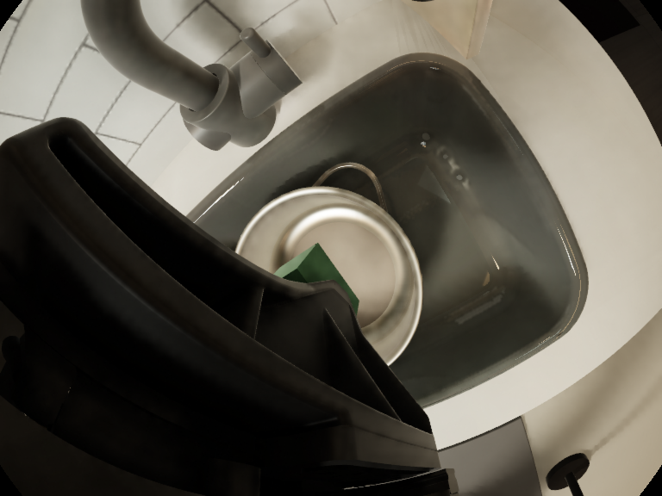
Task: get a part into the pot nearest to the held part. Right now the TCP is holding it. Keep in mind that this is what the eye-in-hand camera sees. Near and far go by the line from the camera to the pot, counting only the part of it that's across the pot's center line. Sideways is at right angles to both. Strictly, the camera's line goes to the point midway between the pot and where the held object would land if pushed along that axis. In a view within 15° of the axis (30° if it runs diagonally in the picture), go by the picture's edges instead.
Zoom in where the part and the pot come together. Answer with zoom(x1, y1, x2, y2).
zoom(130, 90, 480, 440)
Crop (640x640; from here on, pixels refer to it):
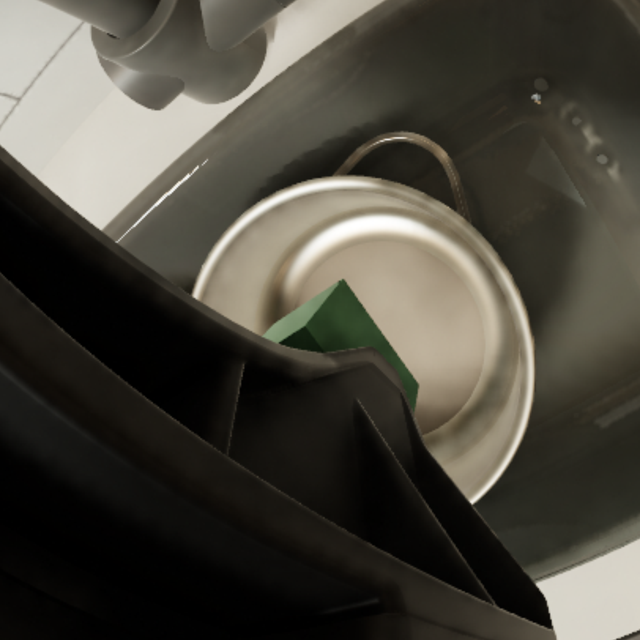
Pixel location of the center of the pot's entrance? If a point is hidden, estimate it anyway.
[337, 371]
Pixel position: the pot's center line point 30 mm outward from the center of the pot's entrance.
[296, 395]
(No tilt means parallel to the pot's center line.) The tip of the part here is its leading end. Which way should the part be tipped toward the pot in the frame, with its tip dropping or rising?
dropping
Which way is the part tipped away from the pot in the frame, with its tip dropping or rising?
rising
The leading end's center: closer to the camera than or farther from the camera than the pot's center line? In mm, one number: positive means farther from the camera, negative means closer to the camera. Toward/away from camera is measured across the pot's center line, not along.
-9.1
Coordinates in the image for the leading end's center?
[346, 354]
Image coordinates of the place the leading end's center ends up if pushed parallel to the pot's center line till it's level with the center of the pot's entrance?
[356, 349]
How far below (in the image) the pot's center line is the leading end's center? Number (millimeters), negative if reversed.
-3.1
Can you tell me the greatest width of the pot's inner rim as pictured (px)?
356 px
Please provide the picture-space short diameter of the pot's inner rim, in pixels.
327 px
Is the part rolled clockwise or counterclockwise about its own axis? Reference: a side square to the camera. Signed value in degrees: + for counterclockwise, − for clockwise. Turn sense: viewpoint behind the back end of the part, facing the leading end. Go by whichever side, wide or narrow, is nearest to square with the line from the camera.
-29
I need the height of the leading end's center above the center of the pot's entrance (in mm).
9.0 mm
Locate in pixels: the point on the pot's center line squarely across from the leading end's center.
[326, 377]
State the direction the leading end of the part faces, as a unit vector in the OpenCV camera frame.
[0.17, -0.29, 0.94]
